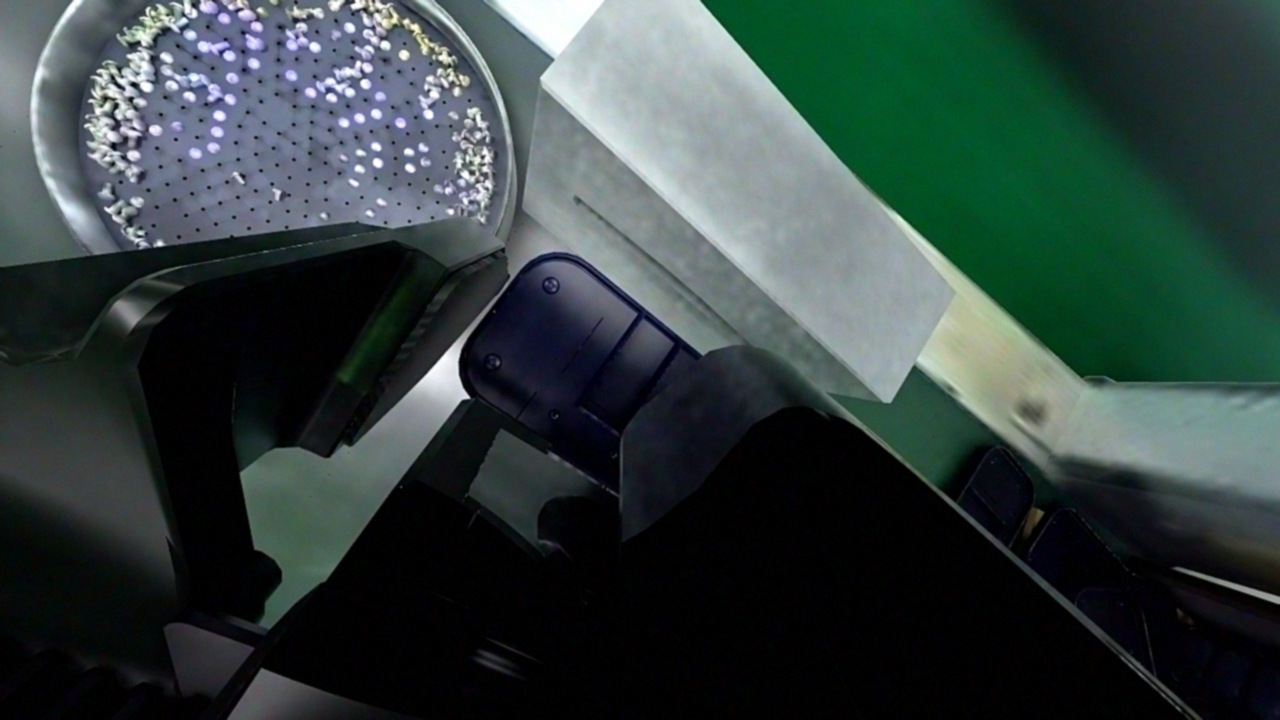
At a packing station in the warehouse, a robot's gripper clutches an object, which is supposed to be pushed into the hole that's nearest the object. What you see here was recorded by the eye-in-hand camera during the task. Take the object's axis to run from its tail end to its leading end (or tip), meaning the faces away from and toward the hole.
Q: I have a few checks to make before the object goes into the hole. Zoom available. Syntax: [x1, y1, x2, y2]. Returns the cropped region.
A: [450, 60, 980, 590]
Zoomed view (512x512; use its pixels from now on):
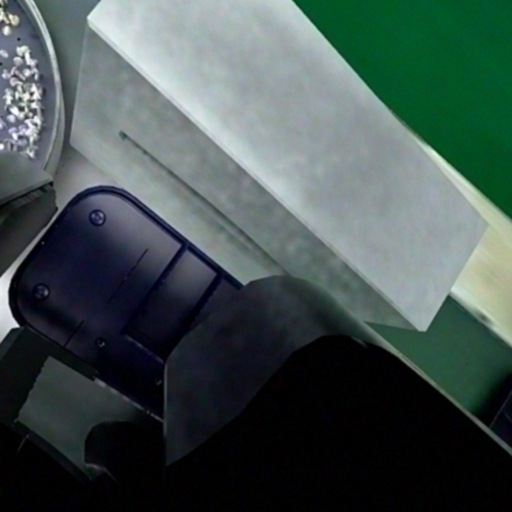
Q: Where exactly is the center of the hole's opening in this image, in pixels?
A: (221, 219)
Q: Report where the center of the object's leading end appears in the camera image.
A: (205, 254)
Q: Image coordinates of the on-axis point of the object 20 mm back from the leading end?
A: (161, 318)
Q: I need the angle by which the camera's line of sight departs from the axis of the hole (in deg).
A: 71
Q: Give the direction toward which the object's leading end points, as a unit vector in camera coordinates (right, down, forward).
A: [0.56, -0.81, 0.14]
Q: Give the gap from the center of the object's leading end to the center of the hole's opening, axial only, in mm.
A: 12.6
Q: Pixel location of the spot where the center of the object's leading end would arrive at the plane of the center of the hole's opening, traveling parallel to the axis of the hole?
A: (232, 216)
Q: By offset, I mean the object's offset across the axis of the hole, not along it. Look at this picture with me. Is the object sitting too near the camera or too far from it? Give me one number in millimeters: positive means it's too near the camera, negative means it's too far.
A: +6.7 mm
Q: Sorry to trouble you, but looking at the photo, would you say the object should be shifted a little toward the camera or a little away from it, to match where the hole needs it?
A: away
